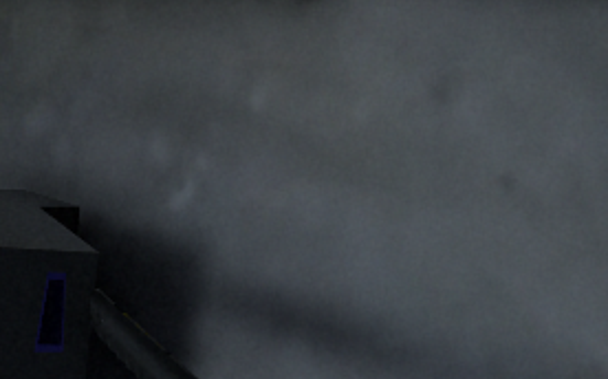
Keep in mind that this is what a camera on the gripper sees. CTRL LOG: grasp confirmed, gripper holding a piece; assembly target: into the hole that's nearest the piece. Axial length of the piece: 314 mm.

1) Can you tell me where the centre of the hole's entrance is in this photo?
(55, 312)
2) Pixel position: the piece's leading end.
(92, 306)
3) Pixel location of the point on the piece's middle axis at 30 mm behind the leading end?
(134, 347)
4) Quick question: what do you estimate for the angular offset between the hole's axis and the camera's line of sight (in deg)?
20°
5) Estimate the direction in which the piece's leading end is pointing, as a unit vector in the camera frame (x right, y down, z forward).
[-0.46, -0.25, 0.85]
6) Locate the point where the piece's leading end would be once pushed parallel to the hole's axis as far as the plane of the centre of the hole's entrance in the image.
(88, 302)
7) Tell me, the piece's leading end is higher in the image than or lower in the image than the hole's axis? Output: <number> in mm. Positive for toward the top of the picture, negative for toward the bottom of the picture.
+1.2
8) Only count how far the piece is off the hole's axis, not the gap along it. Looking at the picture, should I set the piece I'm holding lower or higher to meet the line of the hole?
lower
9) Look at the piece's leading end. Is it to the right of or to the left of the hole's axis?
Right
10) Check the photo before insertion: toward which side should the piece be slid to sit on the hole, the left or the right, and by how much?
The left, 7.2 mm
